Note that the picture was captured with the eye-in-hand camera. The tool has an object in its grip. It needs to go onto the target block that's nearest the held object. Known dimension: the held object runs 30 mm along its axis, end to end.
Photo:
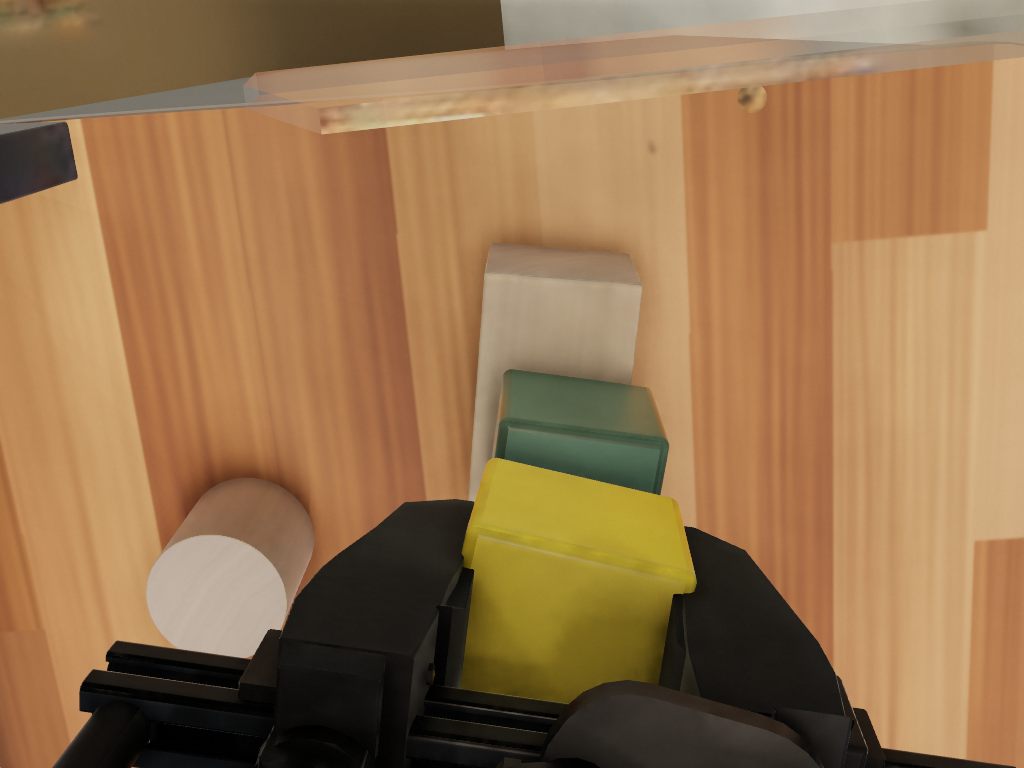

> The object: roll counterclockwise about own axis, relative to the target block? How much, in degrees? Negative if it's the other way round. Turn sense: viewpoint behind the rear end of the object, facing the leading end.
-5
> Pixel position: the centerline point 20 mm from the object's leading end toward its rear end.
(560, 618)
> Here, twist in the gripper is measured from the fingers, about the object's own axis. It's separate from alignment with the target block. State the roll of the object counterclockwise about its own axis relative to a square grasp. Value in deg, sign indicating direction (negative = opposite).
-6
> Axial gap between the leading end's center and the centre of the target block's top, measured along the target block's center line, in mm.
19.7 mm
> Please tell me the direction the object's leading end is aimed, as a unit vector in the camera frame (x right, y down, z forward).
[0.06, -0.22, 0.97]
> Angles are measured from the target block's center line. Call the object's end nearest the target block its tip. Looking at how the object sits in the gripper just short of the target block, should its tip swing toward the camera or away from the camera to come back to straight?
Its tip should swing 5° toward the camera.
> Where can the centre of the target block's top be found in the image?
(573, 510)
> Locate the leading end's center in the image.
(563, 562)
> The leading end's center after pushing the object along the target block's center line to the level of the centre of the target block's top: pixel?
(560, 509)
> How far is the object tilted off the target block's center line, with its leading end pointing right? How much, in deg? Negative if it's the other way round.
2
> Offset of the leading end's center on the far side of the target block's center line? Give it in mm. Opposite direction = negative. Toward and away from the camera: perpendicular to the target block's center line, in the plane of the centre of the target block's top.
-0.3
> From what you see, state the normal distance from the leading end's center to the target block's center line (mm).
2.2
